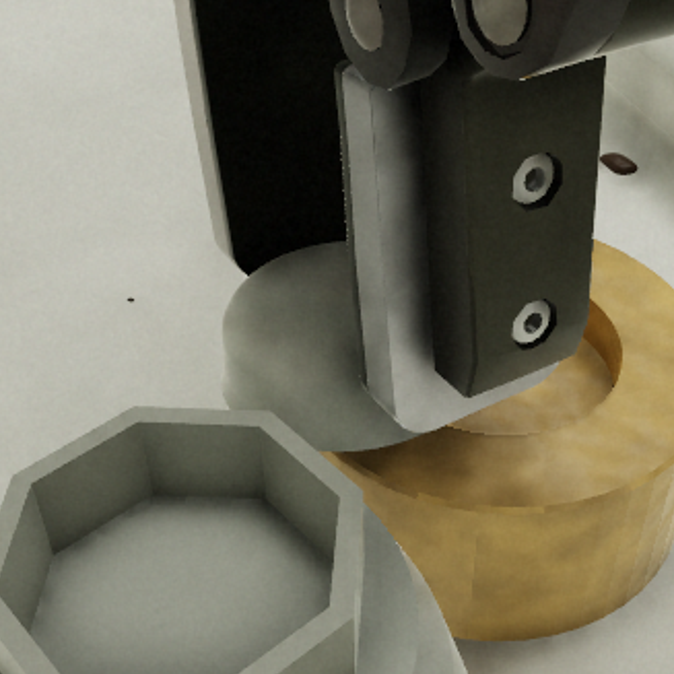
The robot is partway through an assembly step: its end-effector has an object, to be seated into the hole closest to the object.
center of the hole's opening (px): [495, 343]

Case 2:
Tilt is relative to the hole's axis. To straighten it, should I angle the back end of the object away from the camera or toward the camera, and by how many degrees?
Toward the camera, 7.1 degrees
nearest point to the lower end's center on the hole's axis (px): [497, 316]
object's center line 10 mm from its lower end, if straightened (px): [347, 302]
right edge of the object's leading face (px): [477, 366]
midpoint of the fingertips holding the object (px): [373, 319]
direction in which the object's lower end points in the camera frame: [0.08, 0.81, 0.58]

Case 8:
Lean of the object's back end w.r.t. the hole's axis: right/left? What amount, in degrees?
left, 3.5°

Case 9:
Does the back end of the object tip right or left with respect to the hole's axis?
left

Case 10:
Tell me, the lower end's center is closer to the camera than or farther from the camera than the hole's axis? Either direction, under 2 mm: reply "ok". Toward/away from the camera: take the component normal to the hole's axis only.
closer

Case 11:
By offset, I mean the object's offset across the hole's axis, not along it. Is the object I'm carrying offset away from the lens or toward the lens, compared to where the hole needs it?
It's offset toward the lens.
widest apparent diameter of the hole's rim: 252 px
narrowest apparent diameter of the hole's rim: 168 px
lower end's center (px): [348, 368]
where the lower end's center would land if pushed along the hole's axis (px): [349, 395]
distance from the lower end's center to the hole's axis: 20.1 mm
